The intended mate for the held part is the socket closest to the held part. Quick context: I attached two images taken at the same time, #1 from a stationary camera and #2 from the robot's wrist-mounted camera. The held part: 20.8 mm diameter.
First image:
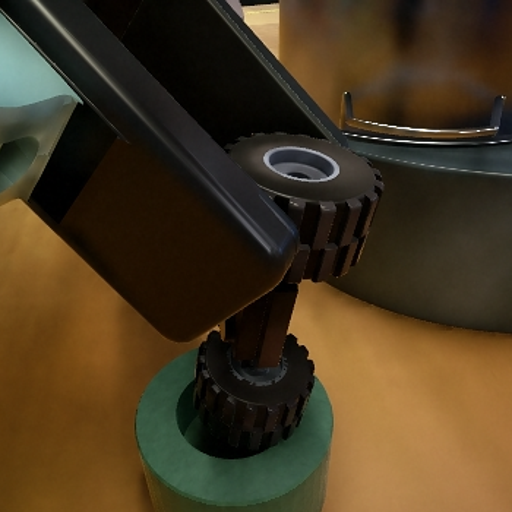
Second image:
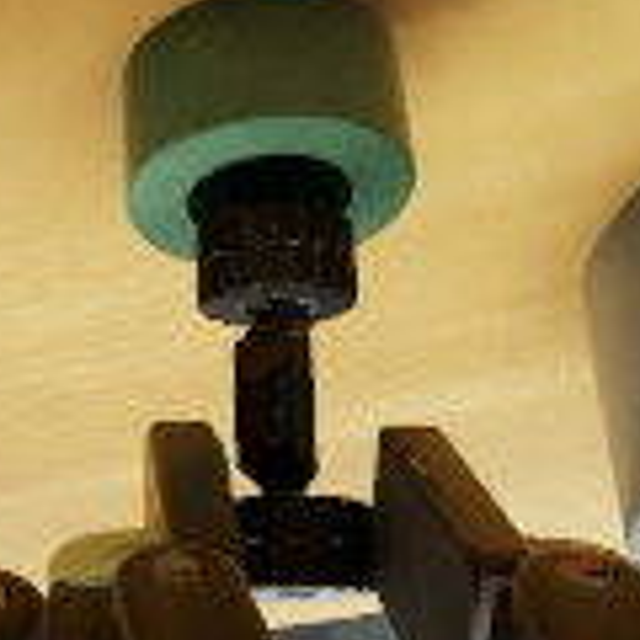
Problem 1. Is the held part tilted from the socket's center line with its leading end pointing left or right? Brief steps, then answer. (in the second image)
Leading end at (273, 227)
30 mm back along its center line: (283, 448)
If it were straight, that would be at (291, 436)
The difference has a component of 9.6 px left
At about 8.14 px/mm, that's 9.6 / 8.14 = 1.2 mm
Its rear end leans asin(1.2 / 30) = 2° that way, so its leading end points right
=> Right

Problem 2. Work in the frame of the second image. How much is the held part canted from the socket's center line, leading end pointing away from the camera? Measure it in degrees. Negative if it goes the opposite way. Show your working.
Leading end at (273, 227)
30 mm back along its center line: (283, 448)
If it were straight, that would be at (291, 436)
The difference has a component of 15.8 px farther from the camera
At about 2.96 px/mm, that's 15.8 / 2.96 = 5.3 mm
Its rear end leans asin(5.3 / 30) = 10° that way, so its leading end points closer to the camera
=> -10

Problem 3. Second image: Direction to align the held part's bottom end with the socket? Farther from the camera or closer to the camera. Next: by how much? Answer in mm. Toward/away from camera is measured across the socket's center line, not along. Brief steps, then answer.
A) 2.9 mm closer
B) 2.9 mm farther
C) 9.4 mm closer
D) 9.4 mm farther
The second image: leading end at (273, 227), socket at (268, 200)
The first image: leading end at (247, 400), socket at (232, 407)
Let g be the gap along the axis, d the offset away from the second image's camera, and s the offset to the right in the second image
s ≈ 0.3 mm
In the second image it looks 3.6 mm out along the axis: 0.85 g + 0.53 d = 3.6
In the first image it looks 2.9 mm across the axis (right is positive): 0.97 d + 0.25 s = 2.9
Solving: g = 2.4 mm, d = 2.9 mm
=> A
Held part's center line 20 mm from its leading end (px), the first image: (264, 325)
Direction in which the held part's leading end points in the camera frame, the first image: [-0.10, 0.78, 0.61]
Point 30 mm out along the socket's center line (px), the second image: (286, 409)
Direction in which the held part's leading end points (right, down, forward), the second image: [0.01, -0.97, 0.25]
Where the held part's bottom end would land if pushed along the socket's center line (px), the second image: (272, 212)
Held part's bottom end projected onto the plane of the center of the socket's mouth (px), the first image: (248, 408)

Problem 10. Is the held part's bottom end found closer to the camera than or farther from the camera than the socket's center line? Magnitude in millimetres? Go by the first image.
0.4 mm closer

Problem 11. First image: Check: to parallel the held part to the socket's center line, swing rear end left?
Yes

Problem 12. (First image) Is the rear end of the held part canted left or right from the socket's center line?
Right

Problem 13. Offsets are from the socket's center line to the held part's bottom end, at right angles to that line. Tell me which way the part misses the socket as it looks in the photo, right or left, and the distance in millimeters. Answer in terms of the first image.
Right, 2.9 millimeters

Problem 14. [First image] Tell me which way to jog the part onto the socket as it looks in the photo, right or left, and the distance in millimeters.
Left, 2.9 millimeters

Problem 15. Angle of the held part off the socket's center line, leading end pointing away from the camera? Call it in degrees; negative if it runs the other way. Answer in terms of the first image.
5

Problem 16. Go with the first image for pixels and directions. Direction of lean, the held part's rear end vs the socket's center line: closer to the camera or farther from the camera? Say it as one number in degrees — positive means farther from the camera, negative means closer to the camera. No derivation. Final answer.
-5
